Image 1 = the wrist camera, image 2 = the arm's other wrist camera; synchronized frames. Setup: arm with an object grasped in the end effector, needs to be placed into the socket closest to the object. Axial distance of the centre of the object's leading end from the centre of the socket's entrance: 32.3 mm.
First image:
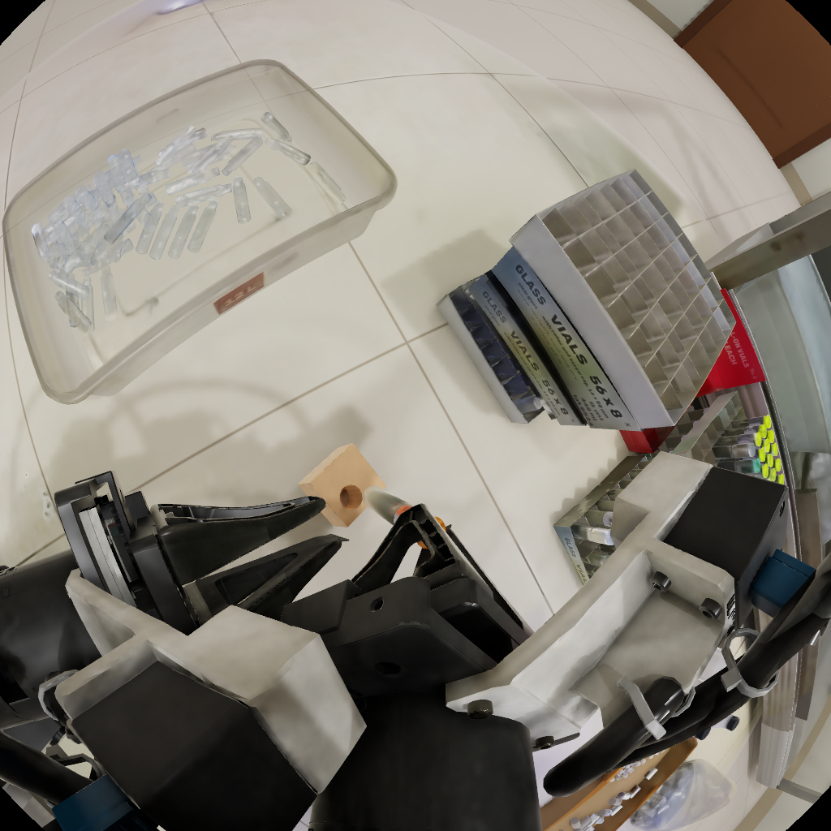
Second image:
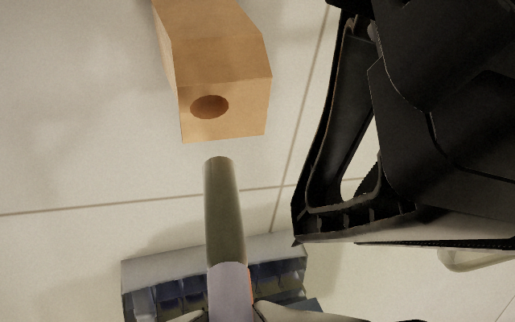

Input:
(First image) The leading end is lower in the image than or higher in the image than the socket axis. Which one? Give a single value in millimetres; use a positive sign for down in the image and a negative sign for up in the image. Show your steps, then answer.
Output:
Leading end at (372, 496), socket at (351, 497)
Gap along the axis ≈ 32.3 mm
Pushed straight in, it lands at (350, 497)
Its miss has a component of 0.6 px down in the image
Scale that way ≈ 1.4 px/mm
Offset = 0.6 / 1.4 = 0.4 mm
So: 0.4
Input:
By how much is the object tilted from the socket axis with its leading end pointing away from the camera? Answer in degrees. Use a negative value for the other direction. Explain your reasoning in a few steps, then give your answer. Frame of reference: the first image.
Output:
Leading end at (372, 496)
30 mm back along its center line: (389, 507)
If it were straight, that would be at (397, 494)
The difference has a component of 7.6 px towards the camera
At about 1.49 px/mm, that's 7.6 / 1.49 = 5.1 mm
Its back end leans asin(5.1 / 30) = 10° that way, so its leading end points away from the camera
So: 10
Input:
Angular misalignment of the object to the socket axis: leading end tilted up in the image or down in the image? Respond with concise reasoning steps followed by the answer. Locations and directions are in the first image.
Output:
Leading end at (372, 496)
30 mm back along its center line: (389, 507)
If it were straight, that would be at (397, 494)
The difference has a component of 12.1 px down in the image
At about 1.74 px/mm, that's 12.1 / 1.74 = 7.0 mm
Its back end leans asin(7.0 / 30) = 13° that way, so its leading end points up in the image
So: up
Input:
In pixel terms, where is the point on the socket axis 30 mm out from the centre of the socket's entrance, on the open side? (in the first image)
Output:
(371, 495)
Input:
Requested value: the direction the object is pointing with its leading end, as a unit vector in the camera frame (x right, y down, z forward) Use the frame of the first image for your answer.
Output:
[-0.43, -0.02, 0.90]
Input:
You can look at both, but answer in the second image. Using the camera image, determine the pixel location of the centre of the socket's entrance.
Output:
(209, 107)
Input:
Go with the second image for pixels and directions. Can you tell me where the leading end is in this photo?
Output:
(218, 167)
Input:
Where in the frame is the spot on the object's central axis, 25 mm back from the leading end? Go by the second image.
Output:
(222, 211)
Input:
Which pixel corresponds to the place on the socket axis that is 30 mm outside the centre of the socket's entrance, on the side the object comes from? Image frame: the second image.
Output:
(218, 163)
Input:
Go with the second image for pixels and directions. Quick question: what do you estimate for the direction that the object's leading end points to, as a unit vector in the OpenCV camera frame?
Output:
[-0.12, -0.67, 0.73]
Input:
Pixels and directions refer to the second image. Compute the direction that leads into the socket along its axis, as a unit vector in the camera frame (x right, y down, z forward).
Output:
[-0.18, -0.85, 0.50]
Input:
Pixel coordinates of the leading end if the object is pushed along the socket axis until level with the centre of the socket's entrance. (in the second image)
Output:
(209, 106)
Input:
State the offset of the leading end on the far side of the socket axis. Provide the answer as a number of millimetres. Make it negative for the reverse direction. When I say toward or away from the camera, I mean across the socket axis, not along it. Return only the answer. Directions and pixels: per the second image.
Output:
-0.5
